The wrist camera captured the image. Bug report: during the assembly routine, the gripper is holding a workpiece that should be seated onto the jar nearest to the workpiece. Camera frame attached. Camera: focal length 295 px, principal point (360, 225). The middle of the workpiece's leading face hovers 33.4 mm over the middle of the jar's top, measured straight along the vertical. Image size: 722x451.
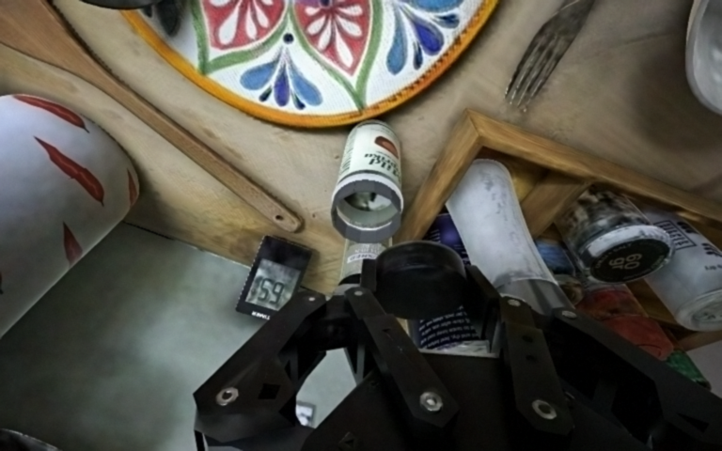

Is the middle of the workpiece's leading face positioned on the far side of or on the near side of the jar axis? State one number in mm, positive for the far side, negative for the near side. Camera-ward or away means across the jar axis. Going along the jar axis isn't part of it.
11.2

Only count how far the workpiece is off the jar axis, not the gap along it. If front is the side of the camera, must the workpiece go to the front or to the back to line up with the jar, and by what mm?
To the front, 11.2 mm.
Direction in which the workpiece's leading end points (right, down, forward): [0.06, -0.66, 0.75]
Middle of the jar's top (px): (365, 219)
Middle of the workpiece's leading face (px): (416, 271)
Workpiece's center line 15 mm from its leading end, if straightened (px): (418, 294)

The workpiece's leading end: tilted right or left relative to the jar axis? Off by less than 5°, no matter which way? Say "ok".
ok
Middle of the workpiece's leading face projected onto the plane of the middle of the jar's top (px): (413, 232)
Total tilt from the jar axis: 0.9°
